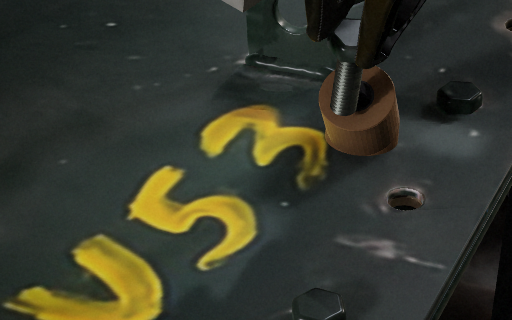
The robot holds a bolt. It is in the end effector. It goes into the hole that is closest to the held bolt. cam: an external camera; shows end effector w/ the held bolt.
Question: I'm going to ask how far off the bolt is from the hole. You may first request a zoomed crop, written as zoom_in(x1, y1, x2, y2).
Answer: zoom_in(280, 40, 410, 170)
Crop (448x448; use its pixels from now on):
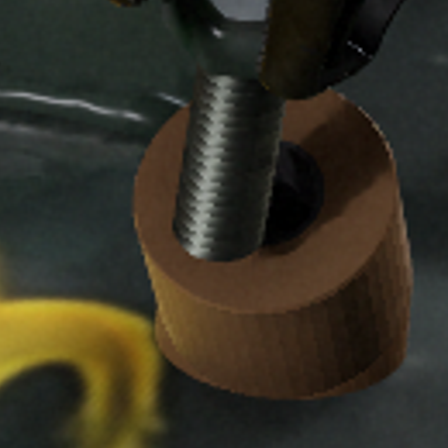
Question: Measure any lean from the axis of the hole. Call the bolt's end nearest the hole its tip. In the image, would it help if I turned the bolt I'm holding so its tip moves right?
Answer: Yes
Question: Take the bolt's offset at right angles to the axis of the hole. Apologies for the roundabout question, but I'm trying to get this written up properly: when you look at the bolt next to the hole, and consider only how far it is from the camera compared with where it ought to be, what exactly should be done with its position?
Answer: Move it farther from the camera
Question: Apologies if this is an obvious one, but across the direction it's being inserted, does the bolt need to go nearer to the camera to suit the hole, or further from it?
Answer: further
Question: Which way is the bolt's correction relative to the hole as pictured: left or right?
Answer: Right
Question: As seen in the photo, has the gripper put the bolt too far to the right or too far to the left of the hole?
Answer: It has put it too far to the left.
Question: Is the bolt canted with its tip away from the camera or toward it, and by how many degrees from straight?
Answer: Tip toward the camera, 14.4°
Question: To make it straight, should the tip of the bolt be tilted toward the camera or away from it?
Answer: The tip should be tilted 14.4° away from the camera.
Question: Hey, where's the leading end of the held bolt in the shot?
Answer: (217, 233)
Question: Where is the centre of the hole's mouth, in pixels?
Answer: (264, 192)
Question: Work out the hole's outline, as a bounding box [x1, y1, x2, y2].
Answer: [210, 144, 317, 239]
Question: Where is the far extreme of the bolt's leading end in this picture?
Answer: (206, 200)
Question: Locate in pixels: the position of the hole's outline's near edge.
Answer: (275, 239)
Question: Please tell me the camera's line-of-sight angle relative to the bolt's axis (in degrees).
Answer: 43.9°
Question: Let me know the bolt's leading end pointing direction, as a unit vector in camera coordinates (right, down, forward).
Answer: [-0.06, 0.65, 0.76]
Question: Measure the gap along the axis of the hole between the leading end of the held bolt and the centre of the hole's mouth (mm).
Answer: 4 mm
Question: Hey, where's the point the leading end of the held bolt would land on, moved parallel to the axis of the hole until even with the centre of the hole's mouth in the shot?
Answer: (221, 251)
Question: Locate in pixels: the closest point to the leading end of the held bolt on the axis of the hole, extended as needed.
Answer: (259, 173)
